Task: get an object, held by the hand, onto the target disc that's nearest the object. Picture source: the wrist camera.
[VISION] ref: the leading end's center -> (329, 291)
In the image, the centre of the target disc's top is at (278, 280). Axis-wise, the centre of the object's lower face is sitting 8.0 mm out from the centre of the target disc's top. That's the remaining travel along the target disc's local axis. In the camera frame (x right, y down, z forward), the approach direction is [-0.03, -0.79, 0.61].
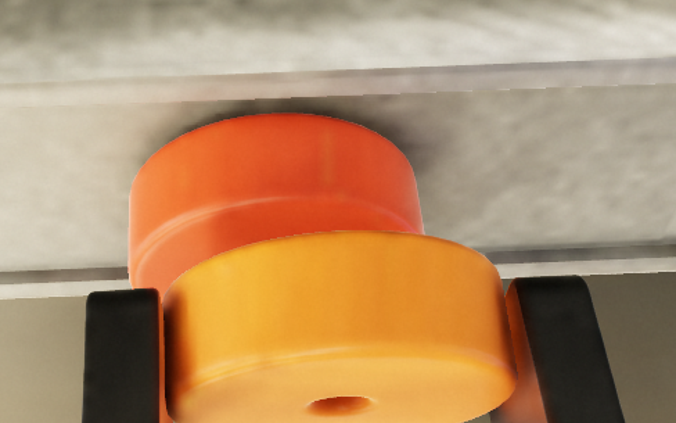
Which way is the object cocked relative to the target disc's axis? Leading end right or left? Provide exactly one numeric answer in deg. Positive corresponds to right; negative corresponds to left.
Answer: 0
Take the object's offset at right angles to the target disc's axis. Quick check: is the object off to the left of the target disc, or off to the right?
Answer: It's off to the right.
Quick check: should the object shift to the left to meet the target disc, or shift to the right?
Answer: It should shift to the left.
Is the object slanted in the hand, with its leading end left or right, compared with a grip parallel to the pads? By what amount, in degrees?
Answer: 0 degrees
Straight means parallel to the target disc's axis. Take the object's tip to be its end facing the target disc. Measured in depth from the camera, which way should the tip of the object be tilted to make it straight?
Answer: Away from the camera
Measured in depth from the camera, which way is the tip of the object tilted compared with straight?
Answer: Toward the camera
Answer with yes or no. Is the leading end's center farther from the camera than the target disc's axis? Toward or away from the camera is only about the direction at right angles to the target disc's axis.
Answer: No
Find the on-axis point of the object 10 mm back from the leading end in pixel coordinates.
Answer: (338, 390)
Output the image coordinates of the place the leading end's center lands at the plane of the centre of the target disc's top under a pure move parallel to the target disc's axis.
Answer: (323, 222)
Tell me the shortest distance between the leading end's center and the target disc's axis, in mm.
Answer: 13
